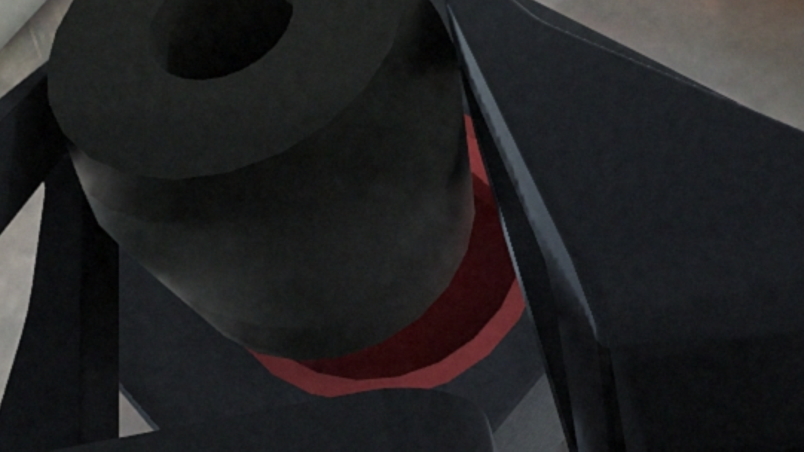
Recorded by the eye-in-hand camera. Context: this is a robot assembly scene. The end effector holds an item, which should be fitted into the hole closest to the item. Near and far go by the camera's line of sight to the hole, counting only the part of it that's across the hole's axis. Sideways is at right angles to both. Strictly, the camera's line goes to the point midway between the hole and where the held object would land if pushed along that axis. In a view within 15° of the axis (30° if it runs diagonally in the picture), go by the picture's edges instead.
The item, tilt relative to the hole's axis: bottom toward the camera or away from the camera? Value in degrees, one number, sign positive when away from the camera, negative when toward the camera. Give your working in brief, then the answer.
Bottom at [322, 214]
30 mm back along its center line: [262, 100]
If it were straight, that would be at [261, 103]
The difference has a component of 2.1 px away from the camera
At about 5.74 px/mm, that's 2.1 / 5.74 = 0.4 mm
Its top leans asin(0.4 / 30) = 1° that way, so its bottom points toward the camera
Answer: -1
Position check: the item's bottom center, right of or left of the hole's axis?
left
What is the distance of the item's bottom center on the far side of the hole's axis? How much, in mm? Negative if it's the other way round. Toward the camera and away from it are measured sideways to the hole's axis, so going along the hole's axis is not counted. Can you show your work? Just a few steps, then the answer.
Bottom at [322, 214], hole at [374, 236]
Gap along the axis ≈ 19.0 mm
Pushed straight in, it lands at [351, 266]
Its miss has a component of 16.2 px toward the camera
Scale that way ≈ 4.96 px/mm
Offset = 16.2 / 4.96 = 3.3 mm
Answer: -3.3
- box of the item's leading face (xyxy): [179, 92, 475, 361]
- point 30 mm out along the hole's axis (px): [331, 143]
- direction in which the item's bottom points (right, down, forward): [0.24, 0.57, 0.79]
